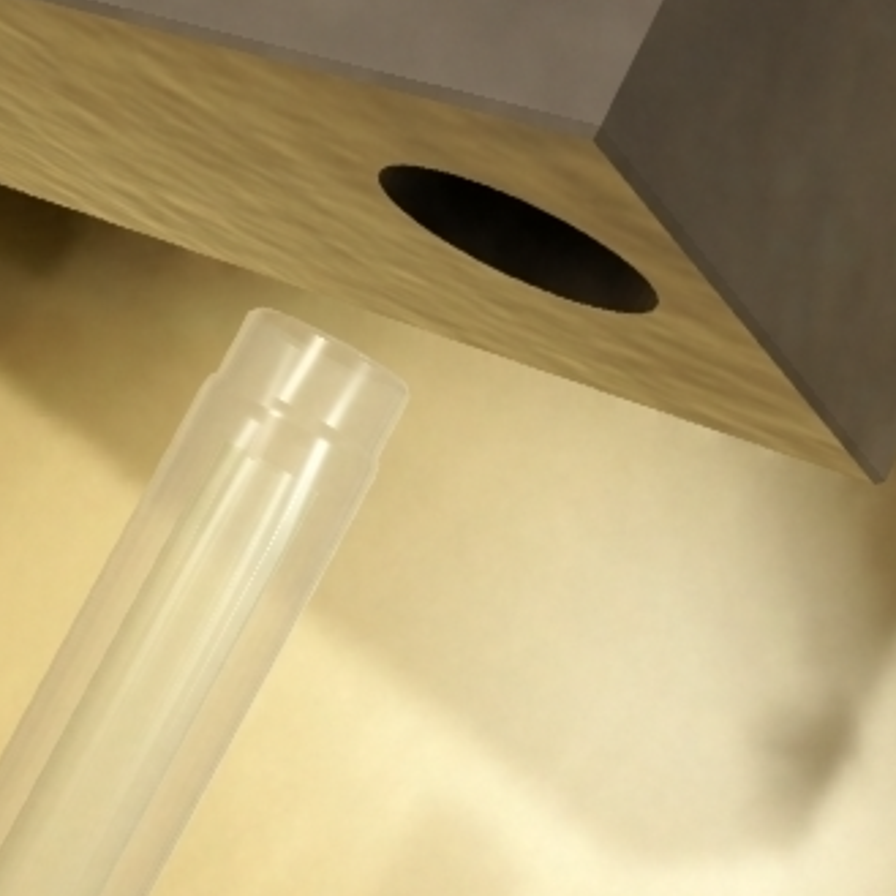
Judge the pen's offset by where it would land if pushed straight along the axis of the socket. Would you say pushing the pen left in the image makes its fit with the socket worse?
Yes

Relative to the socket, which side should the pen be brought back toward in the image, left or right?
Right

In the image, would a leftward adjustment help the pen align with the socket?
No

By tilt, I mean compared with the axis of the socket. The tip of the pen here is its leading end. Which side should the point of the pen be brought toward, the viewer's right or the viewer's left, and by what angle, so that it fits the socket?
The viewer's left, 2°

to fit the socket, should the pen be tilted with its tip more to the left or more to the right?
left

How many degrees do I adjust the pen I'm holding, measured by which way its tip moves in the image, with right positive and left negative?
-2°
